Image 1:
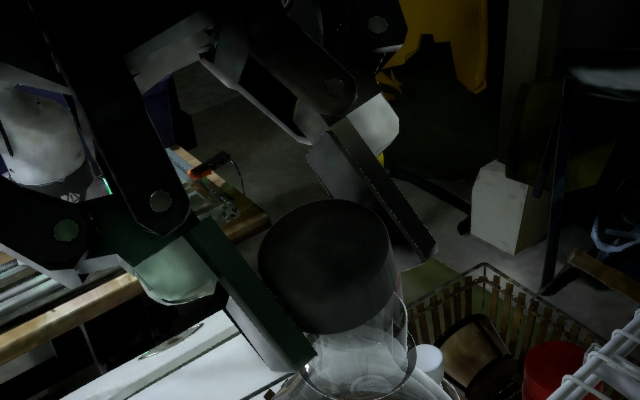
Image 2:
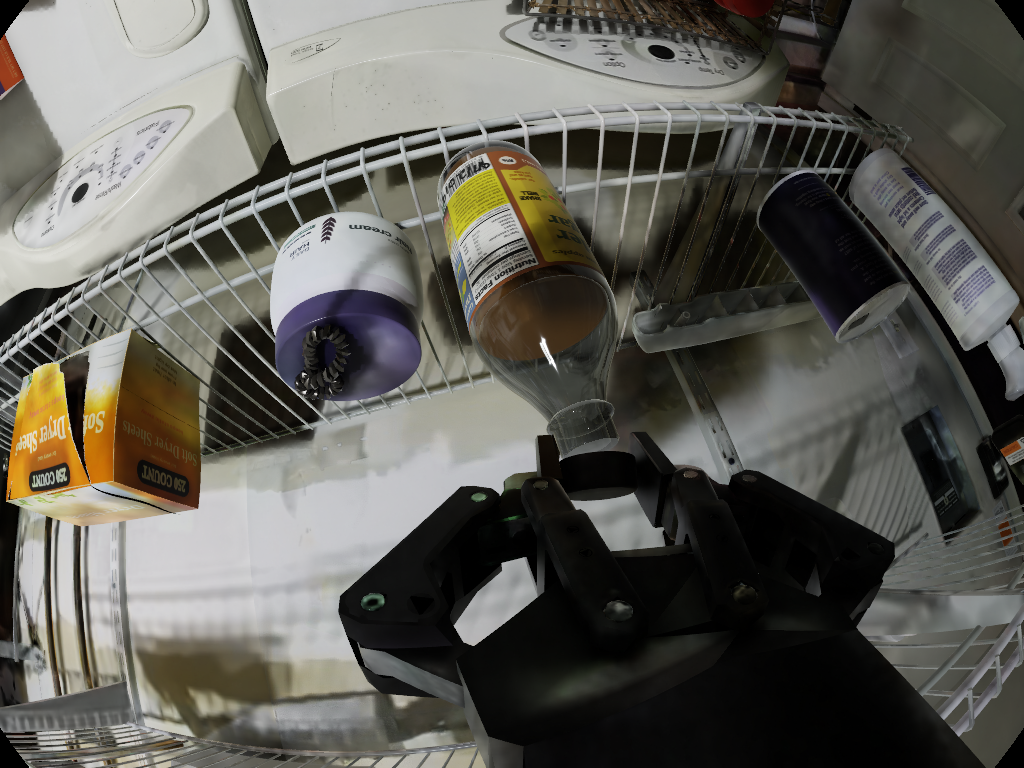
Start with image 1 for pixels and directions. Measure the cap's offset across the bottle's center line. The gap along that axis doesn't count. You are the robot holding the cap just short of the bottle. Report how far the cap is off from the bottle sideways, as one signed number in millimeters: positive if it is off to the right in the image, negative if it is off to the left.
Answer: -4.2 mm

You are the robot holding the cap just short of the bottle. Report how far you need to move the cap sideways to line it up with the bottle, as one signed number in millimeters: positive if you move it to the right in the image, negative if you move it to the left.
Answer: +4.2 mm

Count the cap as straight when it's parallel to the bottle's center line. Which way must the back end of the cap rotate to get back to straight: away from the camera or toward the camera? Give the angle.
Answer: Away from the camera, 11°

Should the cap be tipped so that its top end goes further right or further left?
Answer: right

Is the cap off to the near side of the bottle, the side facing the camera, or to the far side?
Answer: far
